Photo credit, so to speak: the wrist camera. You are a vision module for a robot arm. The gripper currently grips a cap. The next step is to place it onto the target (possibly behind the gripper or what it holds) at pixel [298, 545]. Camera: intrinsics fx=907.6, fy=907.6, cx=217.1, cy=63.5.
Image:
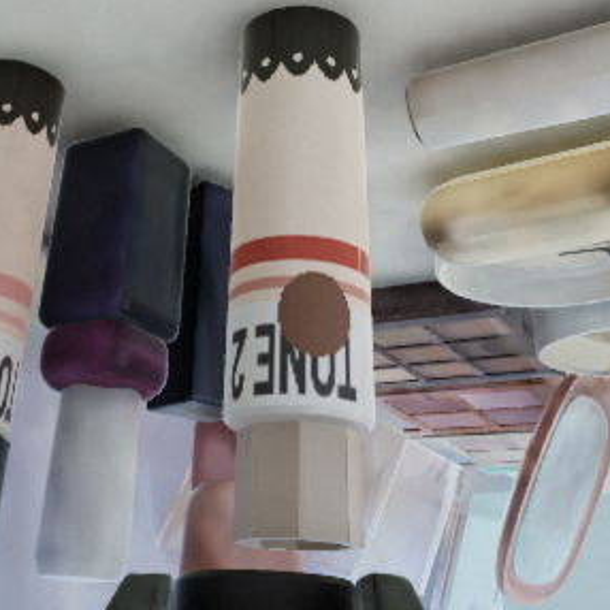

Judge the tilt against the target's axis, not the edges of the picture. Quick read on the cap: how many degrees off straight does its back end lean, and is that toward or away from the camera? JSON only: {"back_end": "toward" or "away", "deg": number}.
{"back_end": "toward", "deg": 2}

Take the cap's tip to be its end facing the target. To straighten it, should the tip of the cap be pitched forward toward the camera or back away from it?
The tip should be pitched forward toward the camera.

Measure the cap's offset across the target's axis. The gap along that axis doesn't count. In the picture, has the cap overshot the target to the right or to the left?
It has overshot to the left.

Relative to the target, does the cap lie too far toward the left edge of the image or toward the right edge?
It lies too far toward the left edge.

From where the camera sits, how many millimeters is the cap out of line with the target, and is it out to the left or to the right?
3.5 mm, to the left
